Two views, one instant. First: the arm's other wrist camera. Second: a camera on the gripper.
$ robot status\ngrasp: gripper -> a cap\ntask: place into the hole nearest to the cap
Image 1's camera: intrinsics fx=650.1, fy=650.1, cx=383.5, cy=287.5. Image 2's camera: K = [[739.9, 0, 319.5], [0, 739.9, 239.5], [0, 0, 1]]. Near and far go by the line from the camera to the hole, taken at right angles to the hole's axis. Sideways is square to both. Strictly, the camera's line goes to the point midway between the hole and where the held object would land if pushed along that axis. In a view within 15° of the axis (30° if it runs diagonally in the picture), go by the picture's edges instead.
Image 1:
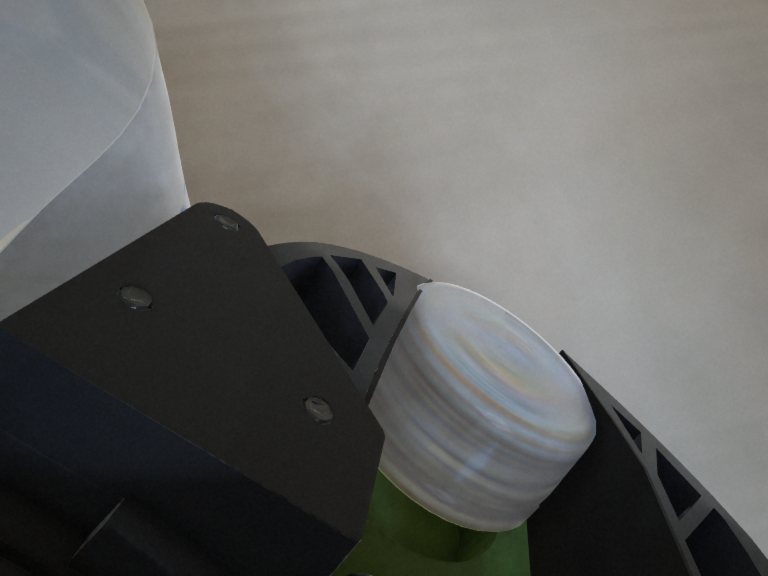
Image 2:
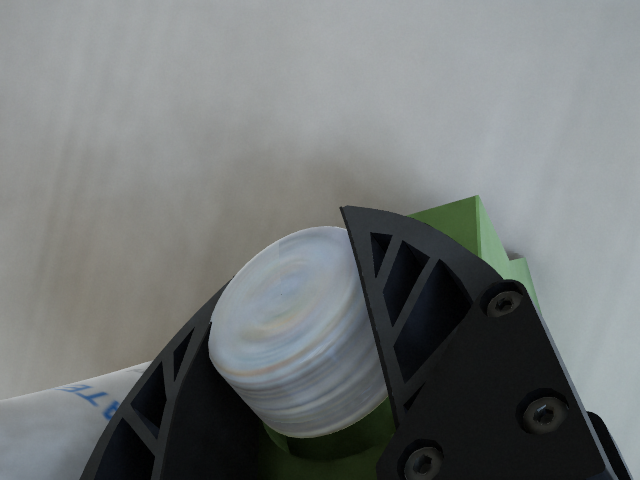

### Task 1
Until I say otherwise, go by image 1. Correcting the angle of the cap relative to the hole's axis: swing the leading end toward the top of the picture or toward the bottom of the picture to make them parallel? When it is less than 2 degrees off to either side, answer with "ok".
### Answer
Up
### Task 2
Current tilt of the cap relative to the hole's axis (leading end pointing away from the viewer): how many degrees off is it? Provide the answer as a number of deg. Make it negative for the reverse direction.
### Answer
0
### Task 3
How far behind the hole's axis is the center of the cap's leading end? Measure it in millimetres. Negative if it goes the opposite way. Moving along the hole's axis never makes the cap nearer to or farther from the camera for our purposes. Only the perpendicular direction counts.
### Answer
-1.7
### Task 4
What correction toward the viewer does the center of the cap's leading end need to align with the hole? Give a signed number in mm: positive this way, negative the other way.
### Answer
-1.7
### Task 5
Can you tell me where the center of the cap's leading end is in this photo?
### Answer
(438, 434)
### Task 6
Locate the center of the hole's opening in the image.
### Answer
(408, 450)
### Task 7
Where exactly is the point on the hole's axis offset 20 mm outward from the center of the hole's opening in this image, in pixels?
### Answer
(475, 382)
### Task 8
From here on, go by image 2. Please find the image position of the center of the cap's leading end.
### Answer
(334, 353)
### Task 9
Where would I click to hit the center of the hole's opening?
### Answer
(345, 369)
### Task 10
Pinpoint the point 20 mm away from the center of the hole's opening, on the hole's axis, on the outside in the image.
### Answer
(303, 314)
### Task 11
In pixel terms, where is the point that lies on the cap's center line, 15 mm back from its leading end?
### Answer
(296, 311)
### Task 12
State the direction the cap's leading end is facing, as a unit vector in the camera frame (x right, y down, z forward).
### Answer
[0.52, 0.65, 0.55]
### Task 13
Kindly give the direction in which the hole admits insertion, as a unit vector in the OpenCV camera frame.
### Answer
[0.46, 0.67, 0.58]
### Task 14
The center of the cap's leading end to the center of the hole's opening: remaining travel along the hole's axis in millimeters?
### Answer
8.2 mm
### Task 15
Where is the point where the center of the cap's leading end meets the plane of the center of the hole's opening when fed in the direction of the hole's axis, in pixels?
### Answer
(351, 375)
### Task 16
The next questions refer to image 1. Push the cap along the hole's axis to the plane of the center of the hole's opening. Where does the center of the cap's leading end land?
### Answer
(411, 461)
